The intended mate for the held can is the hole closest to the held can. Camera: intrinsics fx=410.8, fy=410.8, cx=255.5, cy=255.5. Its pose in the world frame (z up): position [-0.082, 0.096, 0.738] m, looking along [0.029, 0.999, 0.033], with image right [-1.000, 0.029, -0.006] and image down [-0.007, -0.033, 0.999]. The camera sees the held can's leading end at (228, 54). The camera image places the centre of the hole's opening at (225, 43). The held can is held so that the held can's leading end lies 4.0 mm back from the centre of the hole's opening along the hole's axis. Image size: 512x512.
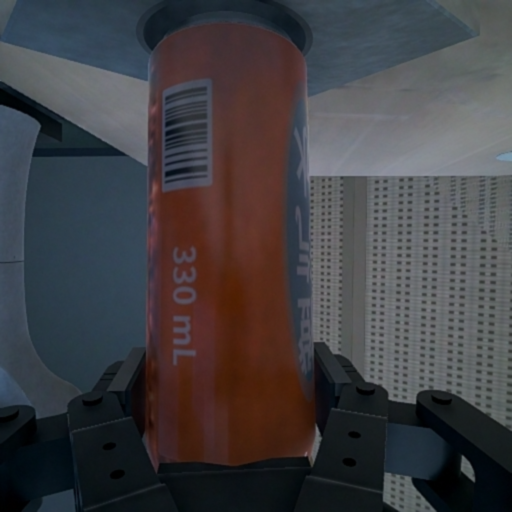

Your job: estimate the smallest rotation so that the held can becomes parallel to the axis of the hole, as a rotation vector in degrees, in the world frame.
[-7, 1, 0]
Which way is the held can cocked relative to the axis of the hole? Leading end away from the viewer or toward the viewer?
away
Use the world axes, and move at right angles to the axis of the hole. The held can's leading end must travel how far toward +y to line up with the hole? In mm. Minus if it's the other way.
+0.4
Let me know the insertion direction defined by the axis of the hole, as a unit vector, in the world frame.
[0.00, 0.00, -1.00]
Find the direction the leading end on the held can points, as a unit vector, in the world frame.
[0.02, 0.12, -0.99]
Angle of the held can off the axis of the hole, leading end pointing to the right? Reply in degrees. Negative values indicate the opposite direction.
-1
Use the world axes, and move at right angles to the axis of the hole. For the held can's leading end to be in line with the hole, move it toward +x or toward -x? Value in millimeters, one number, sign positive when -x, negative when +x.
-1.0
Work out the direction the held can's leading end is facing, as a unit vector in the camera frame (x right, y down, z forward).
[-0.01, -1.00, 0.08]
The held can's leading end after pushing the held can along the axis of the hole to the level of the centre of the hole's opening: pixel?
(228, 43)
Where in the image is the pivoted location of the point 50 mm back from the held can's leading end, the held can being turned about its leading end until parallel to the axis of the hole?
(227, 191)
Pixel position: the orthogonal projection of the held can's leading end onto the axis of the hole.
(225, 55)
